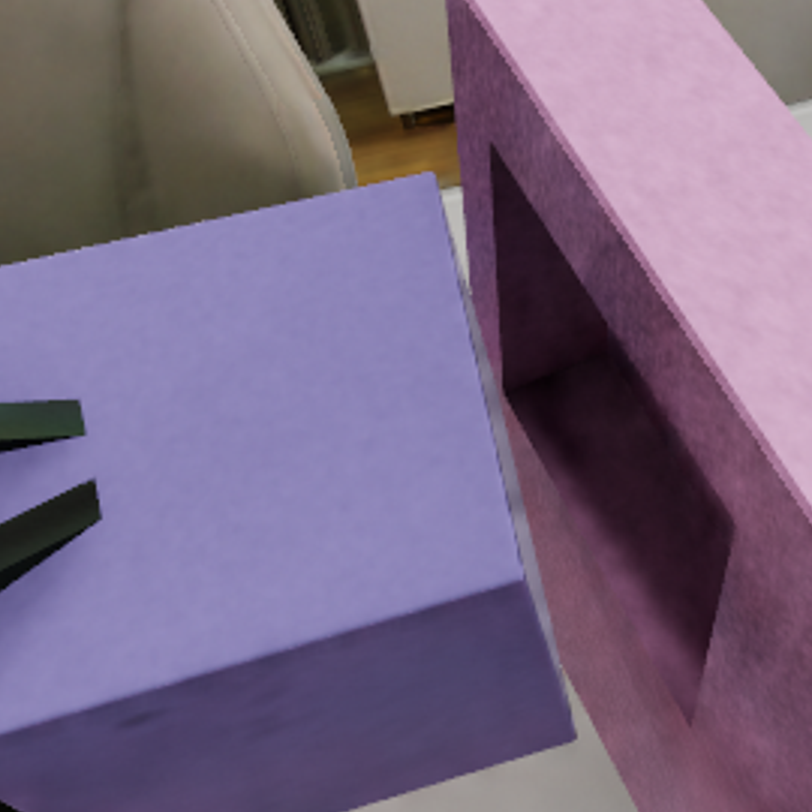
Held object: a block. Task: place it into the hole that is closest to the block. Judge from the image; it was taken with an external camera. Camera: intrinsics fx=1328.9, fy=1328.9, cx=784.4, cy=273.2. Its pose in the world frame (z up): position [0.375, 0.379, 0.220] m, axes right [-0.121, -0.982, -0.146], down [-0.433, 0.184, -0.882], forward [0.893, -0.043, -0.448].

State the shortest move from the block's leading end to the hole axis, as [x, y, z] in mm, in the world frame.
[-2.4, -1.1, -1.2]

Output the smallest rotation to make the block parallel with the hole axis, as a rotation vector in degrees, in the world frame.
[-1, -1, 15]

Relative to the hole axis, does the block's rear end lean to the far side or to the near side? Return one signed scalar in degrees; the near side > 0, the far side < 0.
-12

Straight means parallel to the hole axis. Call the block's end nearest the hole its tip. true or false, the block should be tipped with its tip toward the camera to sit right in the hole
false

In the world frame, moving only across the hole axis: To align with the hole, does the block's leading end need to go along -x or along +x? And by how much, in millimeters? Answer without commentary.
2.4 mm -x

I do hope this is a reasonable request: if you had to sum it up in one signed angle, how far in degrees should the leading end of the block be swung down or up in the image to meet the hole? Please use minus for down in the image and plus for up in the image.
+9°

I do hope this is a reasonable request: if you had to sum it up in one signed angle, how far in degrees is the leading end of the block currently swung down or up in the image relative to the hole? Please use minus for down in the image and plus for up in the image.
-9°

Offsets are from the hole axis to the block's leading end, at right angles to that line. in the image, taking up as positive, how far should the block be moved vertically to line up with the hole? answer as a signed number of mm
-2.4 mm

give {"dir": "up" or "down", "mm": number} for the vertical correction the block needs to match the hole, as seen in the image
{"dir": "down", "mm": 2.4}

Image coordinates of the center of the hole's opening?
(595, 446)

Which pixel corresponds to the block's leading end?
(509, 465)

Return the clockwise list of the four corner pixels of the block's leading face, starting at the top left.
(432, 160), (497, 389), (578, 740), (527, 585)

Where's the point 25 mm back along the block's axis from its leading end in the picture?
(320, 515)

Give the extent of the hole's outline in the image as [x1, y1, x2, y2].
[487, 129, 738, 728]

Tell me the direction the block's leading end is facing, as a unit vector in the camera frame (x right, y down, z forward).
[0.95, -0.23, 0.20]

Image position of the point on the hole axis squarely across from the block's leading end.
(518, 480)
